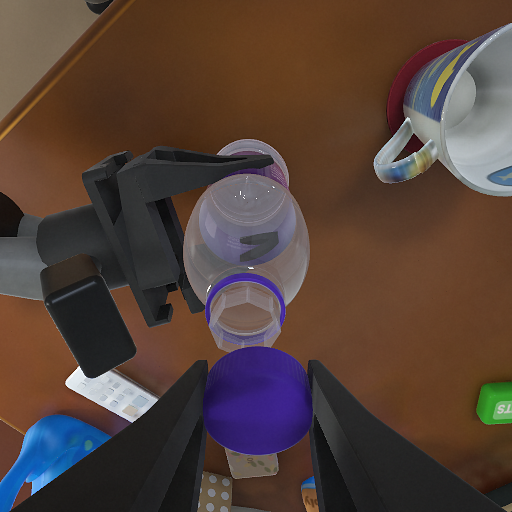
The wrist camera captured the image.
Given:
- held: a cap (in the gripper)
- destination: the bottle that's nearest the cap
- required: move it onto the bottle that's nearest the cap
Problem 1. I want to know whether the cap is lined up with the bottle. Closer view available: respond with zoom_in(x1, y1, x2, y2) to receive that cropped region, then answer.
zoom_in(140, 260, 330, 450)
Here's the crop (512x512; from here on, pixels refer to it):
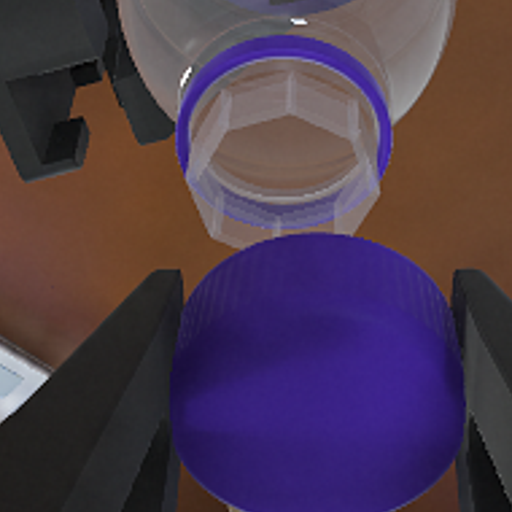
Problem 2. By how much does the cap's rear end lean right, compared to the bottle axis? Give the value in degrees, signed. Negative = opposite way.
-0.6
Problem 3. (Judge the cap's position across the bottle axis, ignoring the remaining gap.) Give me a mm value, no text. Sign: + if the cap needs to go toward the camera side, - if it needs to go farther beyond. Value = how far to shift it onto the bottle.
2.8
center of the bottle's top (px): (283, 187)
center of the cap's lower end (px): (316, 342)
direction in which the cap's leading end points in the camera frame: [0.00, -0.42, 0.91]
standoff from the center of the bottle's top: 2.35 cm
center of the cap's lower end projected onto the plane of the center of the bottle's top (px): (314, 205)
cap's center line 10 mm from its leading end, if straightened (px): (318, 418)
